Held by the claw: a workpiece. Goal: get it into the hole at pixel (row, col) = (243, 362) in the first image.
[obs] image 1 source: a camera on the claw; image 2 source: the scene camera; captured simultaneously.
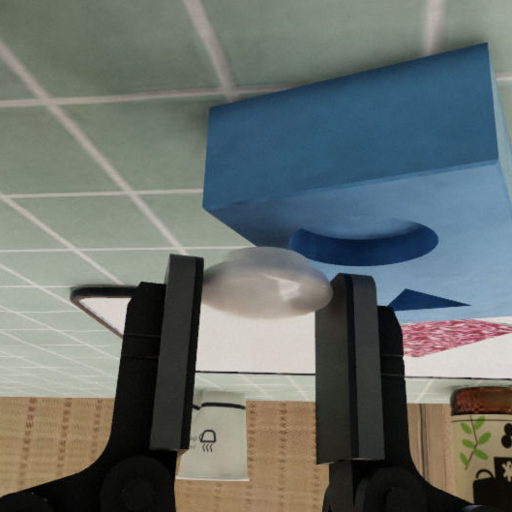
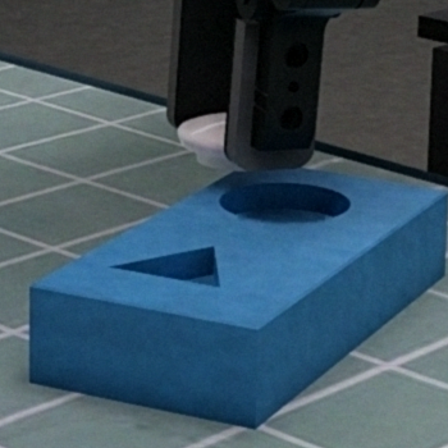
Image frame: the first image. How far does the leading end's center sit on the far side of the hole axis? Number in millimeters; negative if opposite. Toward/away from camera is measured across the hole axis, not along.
-2

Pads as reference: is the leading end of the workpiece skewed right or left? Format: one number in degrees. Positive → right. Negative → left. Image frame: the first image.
0

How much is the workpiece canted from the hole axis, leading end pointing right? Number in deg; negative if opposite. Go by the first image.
-1

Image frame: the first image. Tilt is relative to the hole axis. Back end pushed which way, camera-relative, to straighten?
Away from the camera.
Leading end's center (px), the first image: [264, 262]
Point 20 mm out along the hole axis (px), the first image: [364, 332]
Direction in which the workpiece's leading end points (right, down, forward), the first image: [0.02, -0.92, 0.38]
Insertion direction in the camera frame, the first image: [0.03, -0.94, 0.33]
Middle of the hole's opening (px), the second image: [285, 202]
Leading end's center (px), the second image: [234, 160]
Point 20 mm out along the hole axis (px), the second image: [287, 125]
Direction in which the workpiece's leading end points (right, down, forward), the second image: [-0.08, 0.98, 0.20]
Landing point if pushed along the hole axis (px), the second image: [233, 180]
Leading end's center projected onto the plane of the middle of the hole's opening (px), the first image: [265, 240]
